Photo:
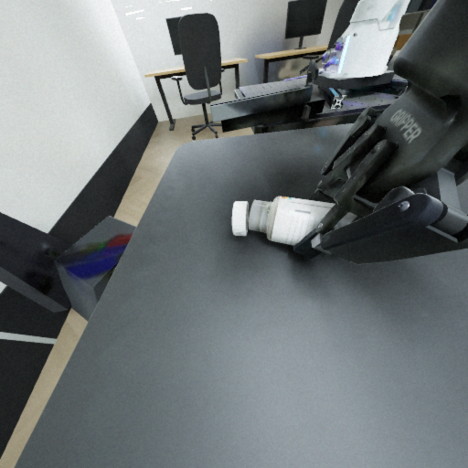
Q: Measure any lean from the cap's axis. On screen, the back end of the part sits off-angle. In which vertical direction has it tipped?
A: Down
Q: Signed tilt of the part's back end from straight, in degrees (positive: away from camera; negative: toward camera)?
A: -6.6°
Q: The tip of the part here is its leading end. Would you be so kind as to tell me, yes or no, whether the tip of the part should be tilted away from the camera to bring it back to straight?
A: No
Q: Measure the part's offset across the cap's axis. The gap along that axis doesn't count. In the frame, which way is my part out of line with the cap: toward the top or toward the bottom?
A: top
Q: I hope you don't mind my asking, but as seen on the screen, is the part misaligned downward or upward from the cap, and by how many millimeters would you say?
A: Upward, 4.6 mm
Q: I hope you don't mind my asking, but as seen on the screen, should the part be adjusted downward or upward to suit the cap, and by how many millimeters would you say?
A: Downward, 4.6 mm
